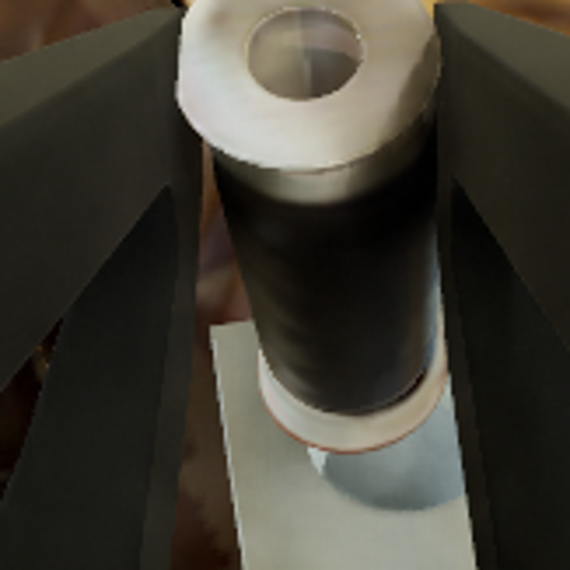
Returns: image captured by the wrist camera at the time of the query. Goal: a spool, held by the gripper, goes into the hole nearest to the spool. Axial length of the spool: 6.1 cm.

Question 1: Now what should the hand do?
Shift the spool 5.3 mm right and 2.1 mm towards the camera. Then slide it straight in.

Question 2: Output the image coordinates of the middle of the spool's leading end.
[352, 374]

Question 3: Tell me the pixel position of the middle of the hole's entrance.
[405, 422]

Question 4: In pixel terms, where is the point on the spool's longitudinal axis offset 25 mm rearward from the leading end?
[335, 283]

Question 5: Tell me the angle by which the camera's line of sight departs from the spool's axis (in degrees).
20°

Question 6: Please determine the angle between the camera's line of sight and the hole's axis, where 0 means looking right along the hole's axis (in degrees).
18°

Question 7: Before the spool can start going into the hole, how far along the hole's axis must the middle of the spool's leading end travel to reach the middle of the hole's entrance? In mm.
13.9 mm

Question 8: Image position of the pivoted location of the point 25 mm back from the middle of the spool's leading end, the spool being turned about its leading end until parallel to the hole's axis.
[336, 282]

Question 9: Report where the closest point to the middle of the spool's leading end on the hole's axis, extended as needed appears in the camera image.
[402, 385]
